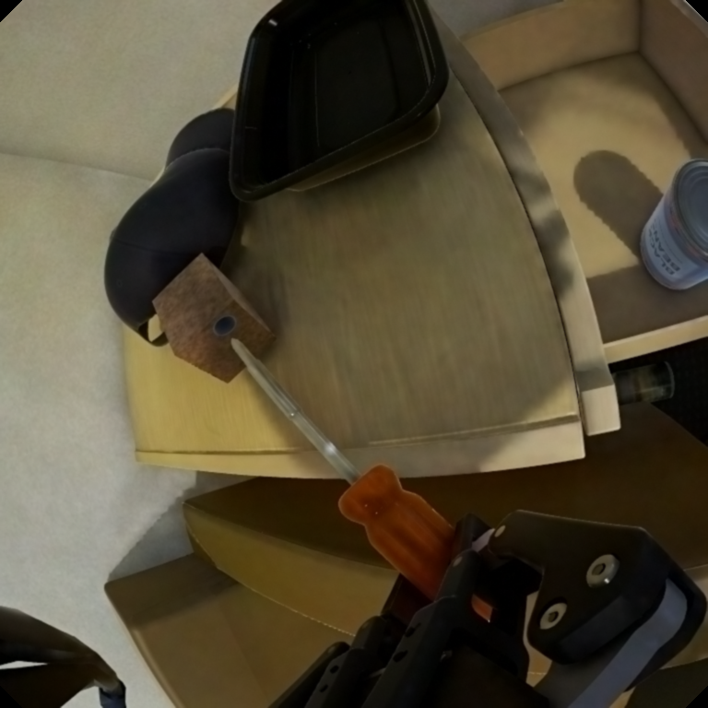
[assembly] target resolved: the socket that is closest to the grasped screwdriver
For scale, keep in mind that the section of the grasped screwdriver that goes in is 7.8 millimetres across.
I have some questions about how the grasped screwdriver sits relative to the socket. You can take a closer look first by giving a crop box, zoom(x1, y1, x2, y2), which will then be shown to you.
zoom(190, 280, 290, 380)
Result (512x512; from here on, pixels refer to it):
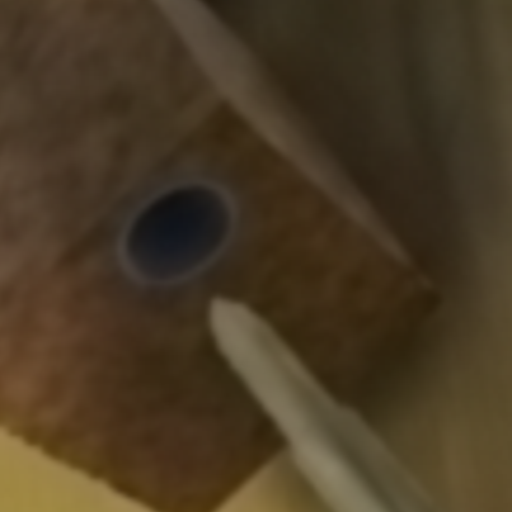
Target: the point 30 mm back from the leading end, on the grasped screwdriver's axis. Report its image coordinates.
(370, 491)
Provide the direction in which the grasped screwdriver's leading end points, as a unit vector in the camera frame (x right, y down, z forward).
[-0.68, -0.63, 0.37]
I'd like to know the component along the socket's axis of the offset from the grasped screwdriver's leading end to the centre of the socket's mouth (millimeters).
16 mm
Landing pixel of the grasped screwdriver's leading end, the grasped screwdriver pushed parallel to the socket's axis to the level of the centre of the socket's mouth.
(158, 209)
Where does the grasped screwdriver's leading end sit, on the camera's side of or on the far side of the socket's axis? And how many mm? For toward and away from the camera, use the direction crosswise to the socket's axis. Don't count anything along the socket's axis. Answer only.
Camera's side, 5 mm
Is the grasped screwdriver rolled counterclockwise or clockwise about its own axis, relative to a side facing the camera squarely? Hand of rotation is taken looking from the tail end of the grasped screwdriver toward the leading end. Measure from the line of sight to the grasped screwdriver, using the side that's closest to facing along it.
Counterclockwise
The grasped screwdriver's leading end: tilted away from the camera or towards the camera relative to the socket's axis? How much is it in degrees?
Towards, 2°
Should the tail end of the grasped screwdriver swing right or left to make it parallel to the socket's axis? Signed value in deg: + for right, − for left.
-5
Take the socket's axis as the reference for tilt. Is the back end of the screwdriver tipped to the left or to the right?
right
